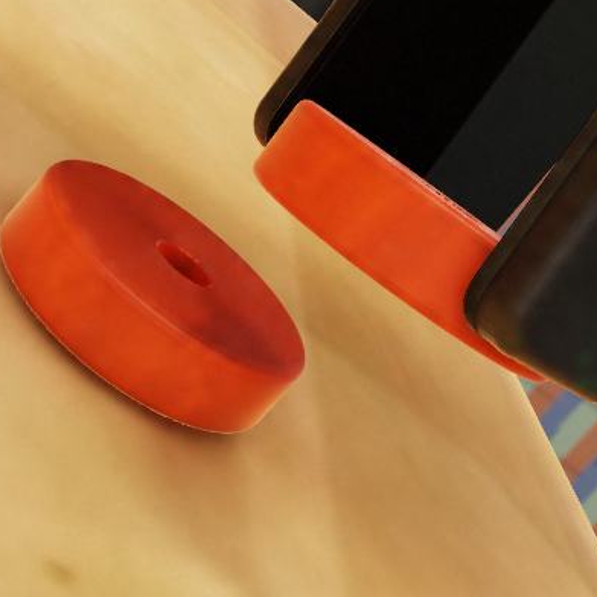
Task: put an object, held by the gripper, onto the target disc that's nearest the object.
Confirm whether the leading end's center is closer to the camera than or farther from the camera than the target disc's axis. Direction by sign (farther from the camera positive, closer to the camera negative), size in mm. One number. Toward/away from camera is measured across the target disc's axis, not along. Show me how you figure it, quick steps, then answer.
Leading end at (398, 276), target disc at (185, 263)
Gap along the axis ≈ 18.7 mm
Pushed straight on, it lands at (278, 409)
Its miss has a component of 50.1 px closer to the camera
Scale that way ≈ 3.03 px/mm
Offset = 50.1 / 3.03 = 16.5 mm
Answer: -16.5

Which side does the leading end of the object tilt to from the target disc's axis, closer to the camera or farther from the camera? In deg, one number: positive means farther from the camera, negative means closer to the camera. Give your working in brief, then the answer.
If it were straight, the object would be seen about 78° from end-on
It's seen about 85° from end-on
Its upper end leans 85 - 78 = 7° farther from the camera, so its leading end points closer to the camera
Answer: -7

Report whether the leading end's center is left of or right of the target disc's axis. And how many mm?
Right, 18.1 mm

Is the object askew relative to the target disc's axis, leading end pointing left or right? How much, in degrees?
Right, 5°
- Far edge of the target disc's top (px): (222, 236)
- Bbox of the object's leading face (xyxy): [248, 169, 545, 387]
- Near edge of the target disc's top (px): (137, 298)
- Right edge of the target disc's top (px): (307, 368)
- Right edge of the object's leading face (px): (543, 381)
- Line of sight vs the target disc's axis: 72°
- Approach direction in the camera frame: [-0.67, 0.74, 0.08]
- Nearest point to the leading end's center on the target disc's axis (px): (291, 143)
